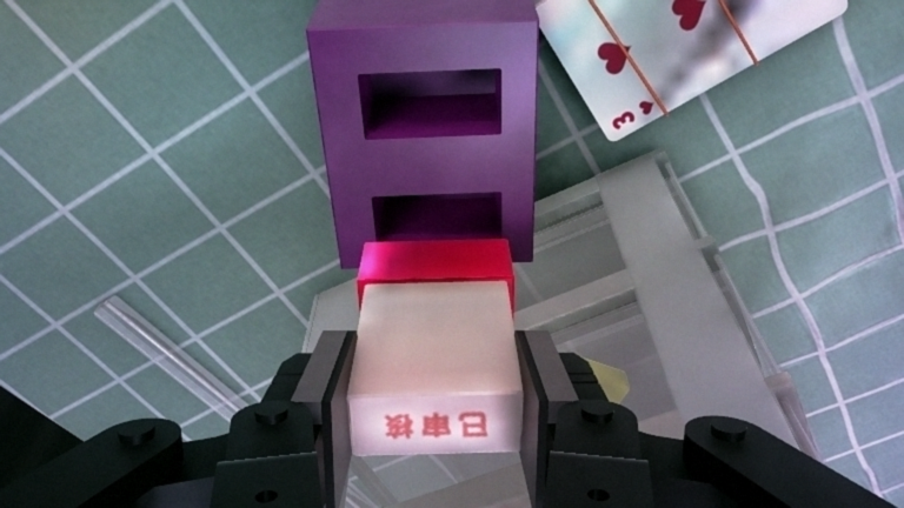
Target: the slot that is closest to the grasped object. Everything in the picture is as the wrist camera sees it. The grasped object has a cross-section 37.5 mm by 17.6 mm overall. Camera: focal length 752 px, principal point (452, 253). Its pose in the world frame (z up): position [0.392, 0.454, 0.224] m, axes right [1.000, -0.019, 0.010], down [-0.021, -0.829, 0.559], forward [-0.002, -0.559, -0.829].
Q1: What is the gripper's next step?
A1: Swing the grasped object's back end 7° away from the viewer, pivoting on its leading end. Move the grasped object 7.2 mm away from the viewer. Then guide it straight in.
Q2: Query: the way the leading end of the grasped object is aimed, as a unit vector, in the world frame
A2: [-0.01, -0.13, -0.99]
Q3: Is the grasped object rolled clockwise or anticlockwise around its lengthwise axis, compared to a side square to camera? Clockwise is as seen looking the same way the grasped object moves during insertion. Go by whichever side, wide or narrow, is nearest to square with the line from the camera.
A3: Anticlockwise
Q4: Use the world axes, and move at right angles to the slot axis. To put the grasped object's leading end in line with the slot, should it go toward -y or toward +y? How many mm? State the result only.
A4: -y, 7.2 mm
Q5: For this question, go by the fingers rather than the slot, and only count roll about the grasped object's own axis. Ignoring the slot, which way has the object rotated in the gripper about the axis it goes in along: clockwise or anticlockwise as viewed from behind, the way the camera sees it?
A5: anticlockwise
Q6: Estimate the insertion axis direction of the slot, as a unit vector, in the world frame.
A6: [0.00, 0.00, -1.00]
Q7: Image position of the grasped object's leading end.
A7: (437, 269)
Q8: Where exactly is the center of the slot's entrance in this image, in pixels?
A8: (438, 222)
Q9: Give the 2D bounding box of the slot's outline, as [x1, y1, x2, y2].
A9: [371, 191, 501, 250]
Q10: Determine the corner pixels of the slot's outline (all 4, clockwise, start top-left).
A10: (371, 196), (501, 191), (501, 246), (377, 250)
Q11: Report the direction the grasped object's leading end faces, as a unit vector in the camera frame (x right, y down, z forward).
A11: [-0.01, -0.45, 0.89]
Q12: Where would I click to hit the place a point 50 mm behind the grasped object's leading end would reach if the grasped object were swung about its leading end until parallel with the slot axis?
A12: (435, 405)
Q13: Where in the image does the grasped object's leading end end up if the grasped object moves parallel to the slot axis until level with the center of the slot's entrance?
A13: (437, 202)
